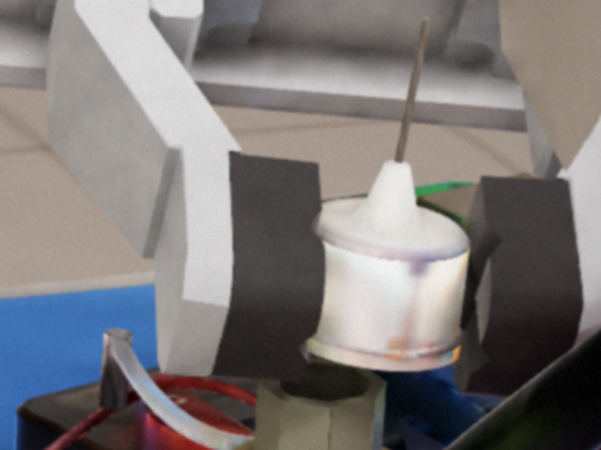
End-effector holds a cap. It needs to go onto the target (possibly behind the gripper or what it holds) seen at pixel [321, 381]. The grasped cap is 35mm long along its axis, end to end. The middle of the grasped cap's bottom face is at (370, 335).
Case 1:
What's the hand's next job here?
Tilt the cap's rear end 5° to the left, pivoting on its leading end. Shift the cap 4.9 mm to the left and 1.9 mm away from the viewer. Then slide it straight on.
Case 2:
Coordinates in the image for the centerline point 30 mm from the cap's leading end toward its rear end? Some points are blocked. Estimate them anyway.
(413, 65)
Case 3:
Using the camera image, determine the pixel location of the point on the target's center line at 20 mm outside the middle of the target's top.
(332, 205)
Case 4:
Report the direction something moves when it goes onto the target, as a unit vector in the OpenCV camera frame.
[-0.05, 0.92, 0.38]
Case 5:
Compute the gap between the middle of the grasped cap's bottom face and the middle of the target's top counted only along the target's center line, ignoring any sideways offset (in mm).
6.4 mm
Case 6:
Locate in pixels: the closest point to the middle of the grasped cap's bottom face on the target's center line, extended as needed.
(325, 326)
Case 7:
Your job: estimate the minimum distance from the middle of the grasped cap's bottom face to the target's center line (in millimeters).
5.2 mm
